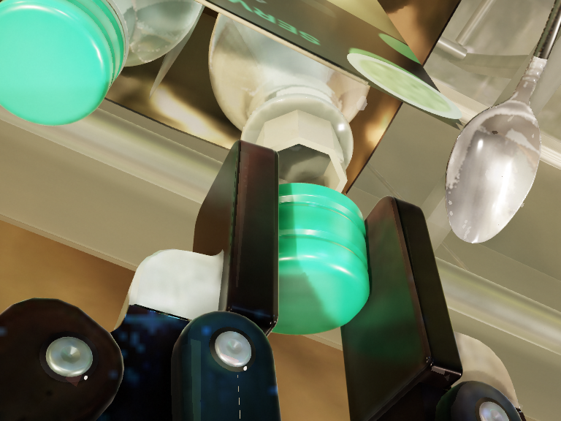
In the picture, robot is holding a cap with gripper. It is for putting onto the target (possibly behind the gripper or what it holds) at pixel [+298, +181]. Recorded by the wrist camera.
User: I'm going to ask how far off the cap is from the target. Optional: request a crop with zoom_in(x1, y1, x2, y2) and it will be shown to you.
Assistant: zoom_in(210, 50, 460, 300)
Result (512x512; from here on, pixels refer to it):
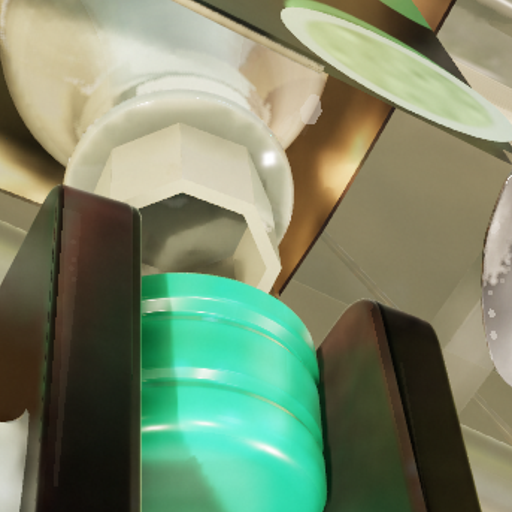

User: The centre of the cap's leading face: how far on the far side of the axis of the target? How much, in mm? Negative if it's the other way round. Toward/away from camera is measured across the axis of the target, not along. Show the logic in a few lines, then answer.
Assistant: Leading end at [178, 360], target at [180, 269]
Gap along the axis ≈ 16.4 mm
Pushed straight on, it lands at [174, 271]
Its miss has a component of 1.6 px away from the camera
Scale that way ≈ 8.45 px/mm
Offset = 1.6 / 8.45 = 0.2 mm
Answer: +0.2

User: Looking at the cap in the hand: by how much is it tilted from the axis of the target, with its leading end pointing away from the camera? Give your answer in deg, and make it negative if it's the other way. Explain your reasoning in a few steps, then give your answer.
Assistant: If it were straight, the cap would be seen about 34° from end-on
It's seen about 51° from end-on
Its rear end leans 51 - 34 = 17° away from the camera, so its leading end points toward the camera
Answer: -17

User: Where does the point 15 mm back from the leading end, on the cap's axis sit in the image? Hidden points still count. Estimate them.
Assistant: [176, 496]

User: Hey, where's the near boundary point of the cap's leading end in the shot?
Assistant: [171, 266]

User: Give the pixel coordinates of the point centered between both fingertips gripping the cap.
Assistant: [206, 325]

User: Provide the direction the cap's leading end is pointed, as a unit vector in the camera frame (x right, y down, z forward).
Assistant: [0.03, -0.76, 0.65]

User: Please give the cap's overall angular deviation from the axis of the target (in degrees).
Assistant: 17 deg
